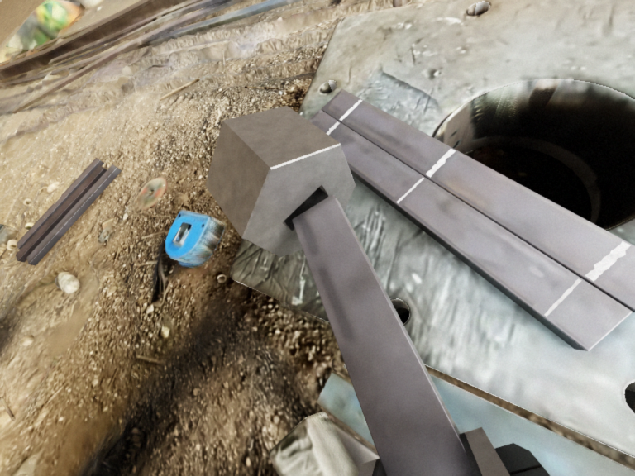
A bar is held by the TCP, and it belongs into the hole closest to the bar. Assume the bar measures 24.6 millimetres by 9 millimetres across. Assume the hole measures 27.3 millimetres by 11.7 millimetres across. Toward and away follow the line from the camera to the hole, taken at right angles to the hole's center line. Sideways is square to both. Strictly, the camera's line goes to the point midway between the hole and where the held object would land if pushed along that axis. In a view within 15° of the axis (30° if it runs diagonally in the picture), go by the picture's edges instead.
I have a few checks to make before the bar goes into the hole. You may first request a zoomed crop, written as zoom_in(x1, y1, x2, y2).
zoom_in(170, 90, 500, 420)
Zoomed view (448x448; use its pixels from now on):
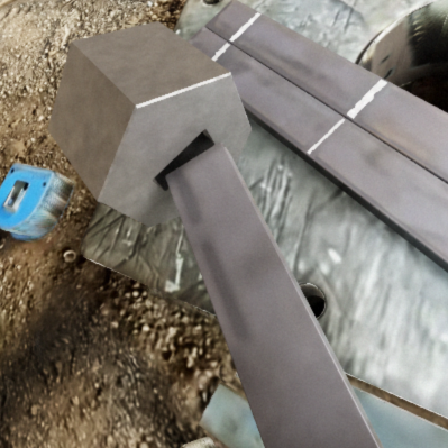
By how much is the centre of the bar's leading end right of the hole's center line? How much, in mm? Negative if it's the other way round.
3
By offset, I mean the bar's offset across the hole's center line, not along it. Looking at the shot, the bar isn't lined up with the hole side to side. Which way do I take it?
Left
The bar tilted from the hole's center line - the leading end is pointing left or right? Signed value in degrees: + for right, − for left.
17
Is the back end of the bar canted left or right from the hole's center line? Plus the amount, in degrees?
Left, 17°
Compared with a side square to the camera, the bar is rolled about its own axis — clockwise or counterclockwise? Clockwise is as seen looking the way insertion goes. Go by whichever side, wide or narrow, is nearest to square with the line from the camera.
Counterclockwise
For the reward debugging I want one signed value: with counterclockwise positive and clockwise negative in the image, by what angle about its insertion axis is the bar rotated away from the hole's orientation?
3°
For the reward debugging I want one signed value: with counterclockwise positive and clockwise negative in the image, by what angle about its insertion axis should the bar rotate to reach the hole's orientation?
-3°
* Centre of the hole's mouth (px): [184, 161]
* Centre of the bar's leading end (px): [197, 163]
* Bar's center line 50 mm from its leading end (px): [252, 289]
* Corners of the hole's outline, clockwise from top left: [151, 180], [205, 128], [215, 143], [165, 191]
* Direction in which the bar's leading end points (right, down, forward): [-0.34, -0.81, 0.49]
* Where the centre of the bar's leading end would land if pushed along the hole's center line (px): [190, 157]
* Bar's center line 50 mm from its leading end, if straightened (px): [296, 262]
